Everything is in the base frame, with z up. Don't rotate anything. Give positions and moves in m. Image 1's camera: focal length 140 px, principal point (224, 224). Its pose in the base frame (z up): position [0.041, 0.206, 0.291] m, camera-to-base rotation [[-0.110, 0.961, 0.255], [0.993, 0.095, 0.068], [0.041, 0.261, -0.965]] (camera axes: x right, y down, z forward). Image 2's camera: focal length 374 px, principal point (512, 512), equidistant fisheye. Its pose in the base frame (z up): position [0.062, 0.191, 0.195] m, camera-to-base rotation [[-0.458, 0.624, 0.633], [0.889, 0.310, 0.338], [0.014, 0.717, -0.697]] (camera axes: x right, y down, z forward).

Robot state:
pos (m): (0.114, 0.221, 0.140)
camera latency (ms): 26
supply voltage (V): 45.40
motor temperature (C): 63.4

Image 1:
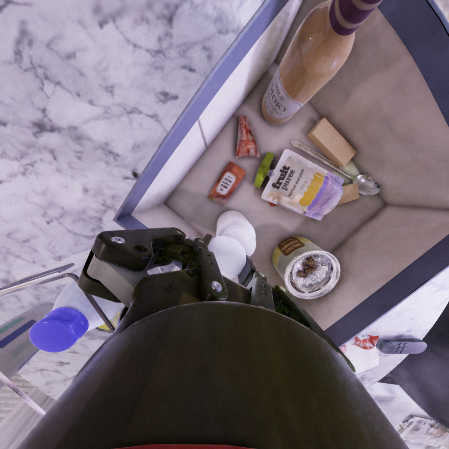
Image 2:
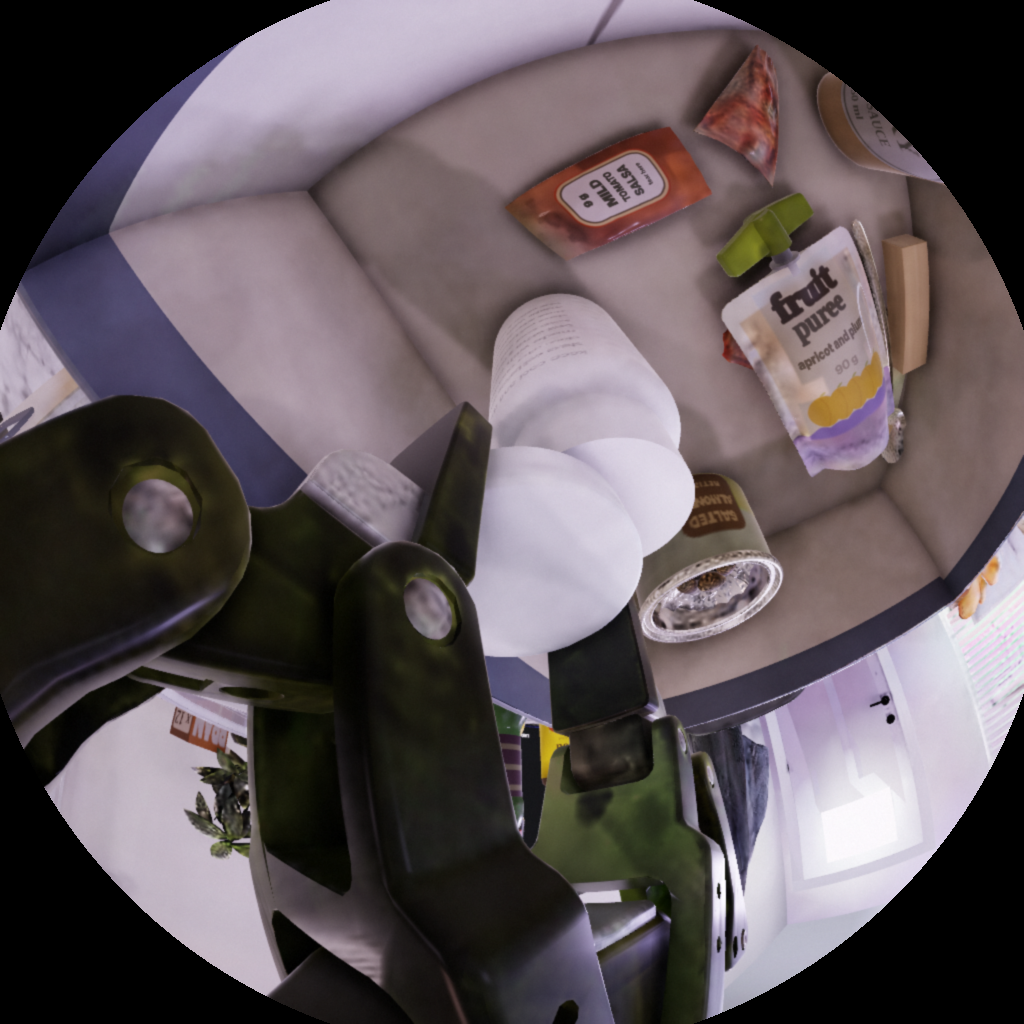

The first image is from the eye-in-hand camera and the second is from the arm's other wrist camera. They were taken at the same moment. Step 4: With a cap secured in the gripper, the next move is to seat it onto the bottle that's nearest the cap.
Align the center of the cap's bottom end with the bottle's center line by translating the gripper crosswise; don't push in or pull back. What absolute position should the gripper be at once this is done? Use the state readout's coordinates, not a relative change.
(0.103, 0.237, 0.140)
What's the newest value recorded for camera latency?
26 ms
